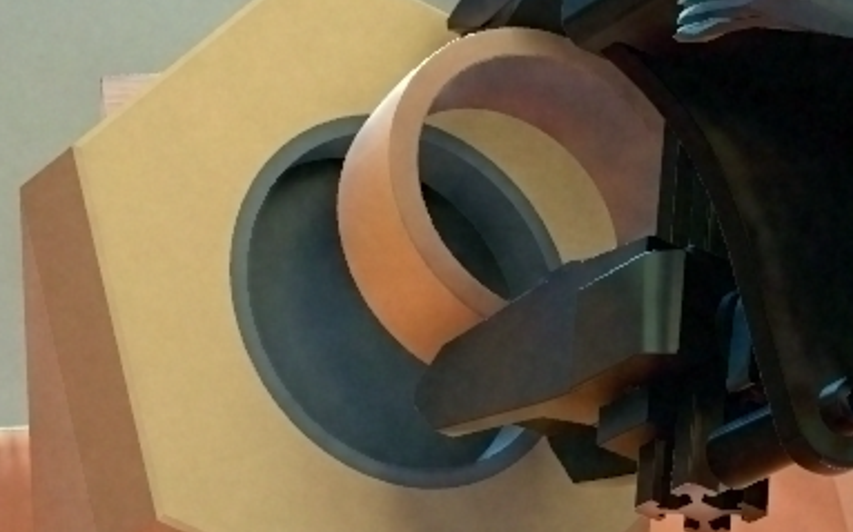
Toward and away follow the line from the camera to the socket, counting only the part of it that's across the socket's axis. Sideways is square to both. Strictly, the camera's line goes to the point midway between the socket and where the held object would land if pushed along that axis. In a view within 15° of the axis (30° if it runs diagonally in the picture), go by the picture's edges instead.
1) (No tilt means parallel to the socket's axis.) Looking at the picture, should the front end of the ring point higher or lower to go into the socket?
higher
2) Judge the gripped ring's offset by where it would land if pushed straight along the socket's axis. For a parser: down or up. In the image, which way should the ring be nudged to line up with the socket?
down
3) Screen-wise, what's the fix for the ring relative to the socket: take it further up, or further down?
Take it further down on the screen.
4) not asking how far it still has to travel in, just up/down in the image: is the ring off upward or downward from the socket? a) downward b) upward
b
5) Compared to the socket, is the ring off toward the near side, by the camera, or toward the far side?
Toward the far side, 8.8 mm.
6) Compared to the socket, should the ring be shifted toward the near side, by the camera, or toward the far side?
Toward the near side, 8.8 mm.
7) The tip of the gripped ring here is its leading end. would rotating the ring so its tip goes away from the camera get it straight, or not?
no
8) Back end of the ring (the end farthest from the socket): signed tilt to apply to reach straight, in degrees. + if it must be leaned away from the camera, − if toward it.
2°
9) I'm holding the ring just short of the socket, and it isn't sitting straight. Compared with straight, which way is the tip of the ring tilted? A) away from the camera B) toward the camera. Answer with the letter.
A
